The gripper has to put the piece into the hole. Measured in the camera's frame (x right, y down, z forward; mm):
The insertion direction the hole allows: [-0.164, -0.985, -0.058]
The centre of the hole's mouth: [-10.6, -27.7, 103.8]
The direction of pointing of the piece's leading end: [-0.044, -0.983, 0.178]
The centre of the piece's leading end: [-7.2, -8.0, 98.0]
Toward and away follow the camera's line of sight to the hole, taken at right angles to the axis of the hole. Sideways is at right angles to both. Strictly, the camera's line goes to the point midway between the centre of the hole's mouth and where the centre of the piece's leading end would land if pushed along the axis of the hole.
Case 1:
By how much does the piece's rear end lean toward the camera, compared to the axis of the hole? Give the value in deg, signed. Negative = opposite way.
13
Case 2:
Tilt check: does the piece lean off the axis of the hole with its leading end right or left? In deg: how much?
right, 8 degrees
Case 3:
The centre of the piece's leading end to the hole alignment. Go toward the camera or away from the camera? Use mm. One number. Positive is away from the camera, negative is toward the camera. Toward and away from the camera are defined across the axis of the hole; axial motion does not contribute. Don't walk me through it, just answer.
6.9
